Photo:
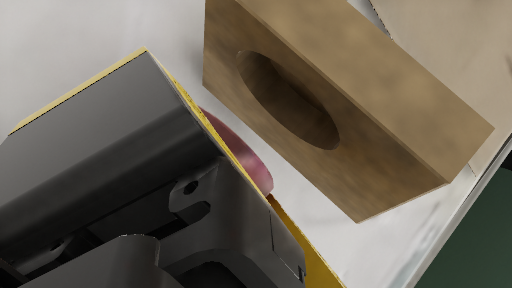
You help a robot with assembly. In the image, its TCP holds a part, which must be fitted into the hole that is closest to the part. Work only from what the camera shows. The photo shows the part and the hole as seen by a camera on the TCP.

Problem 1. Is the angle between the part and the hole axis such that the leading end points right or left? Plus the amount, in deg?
left, 1°

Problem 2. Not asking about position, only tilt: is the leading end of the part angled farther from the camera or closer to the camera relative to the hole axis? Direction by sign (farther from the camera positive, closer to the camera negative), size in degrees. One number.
-1

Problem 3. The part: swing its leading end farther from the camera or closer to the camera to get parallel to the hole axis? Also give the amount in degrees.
farther, 1°

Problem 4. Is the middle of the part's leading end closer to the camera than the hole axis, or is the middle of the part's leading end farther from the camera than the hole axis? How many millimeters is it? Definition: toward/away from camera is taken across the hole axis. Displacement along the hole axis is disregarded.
farther, 5.2 mm

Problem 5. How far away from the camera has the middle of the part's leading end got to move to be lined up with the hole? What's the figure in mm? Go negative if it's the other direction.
-5.2
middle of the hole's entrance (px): (286, 101)
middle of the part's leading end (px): (229, 144)
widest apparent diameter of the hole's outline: 137 px
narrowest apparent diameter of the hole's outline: 45 px
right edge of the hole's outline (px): (335, 149)
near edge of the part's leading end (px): (238, 134)
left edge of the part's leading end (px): (183, 101)
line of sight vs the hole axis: 71°
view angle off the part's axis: 78°
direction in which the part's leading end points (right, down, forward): [0.66, -0.71, 0.23]
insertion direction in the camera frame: [0.67, -0.71, 0.24]
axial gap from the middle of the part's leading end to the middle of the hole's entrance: 17.4 mm
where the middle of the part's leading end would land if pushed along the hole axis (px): (273, 98)
